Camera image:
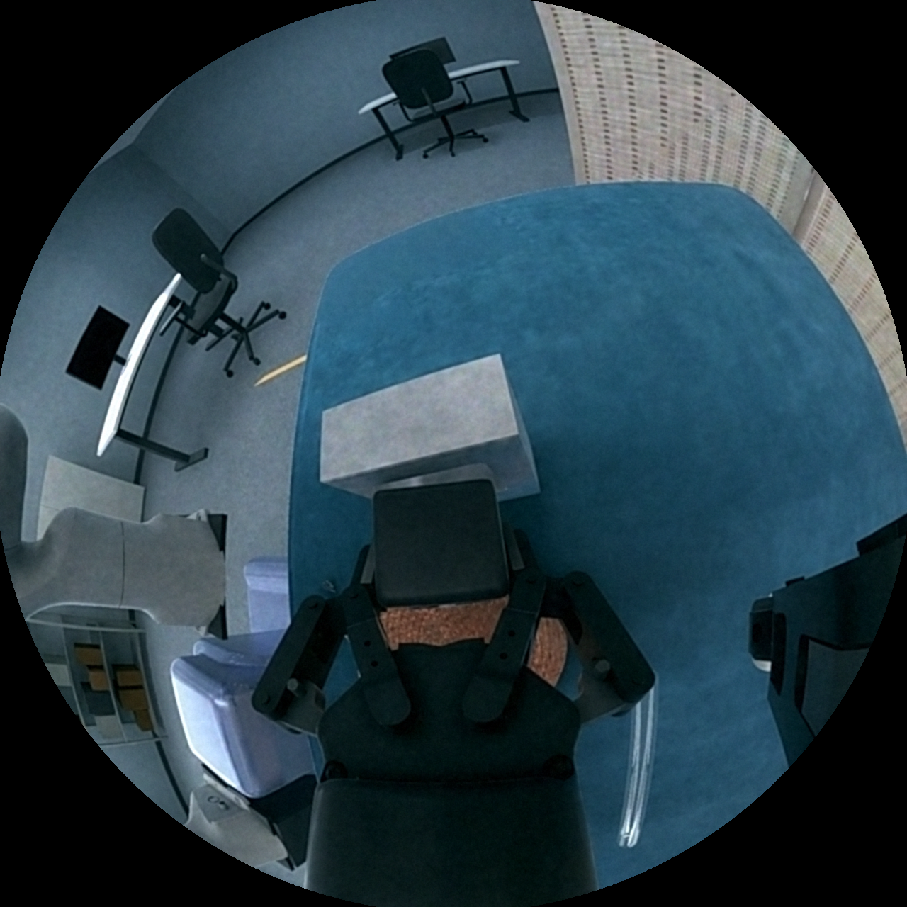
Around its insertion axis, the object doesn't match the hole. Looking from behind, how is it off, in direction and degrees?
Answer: Clockwise by 16°
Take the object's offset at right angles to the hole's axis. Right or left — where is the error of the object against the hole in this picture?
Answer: Left
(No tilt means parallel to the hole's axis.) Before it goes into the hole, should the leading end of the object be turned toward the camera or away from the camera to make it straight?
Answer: toward
